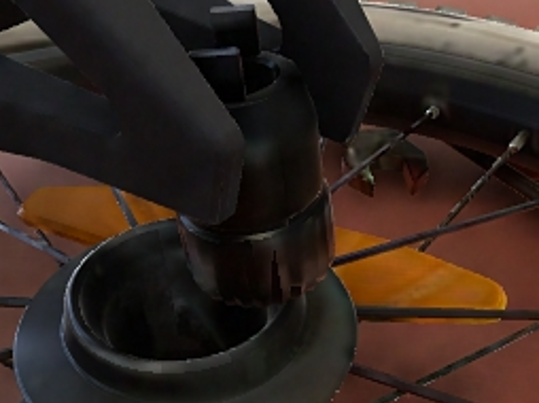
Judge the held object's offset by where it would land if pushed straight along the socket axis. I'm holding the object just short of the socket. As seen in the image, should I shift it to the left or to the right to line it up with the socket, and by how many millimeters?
To the left, 13 mm

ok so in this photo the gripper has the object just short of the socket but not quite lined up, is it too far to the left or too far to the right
too far to the right

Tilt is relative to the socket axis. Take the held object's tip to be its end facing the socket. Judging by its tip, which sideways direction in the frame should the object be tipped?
Left

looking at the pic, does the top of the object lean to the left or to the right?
left
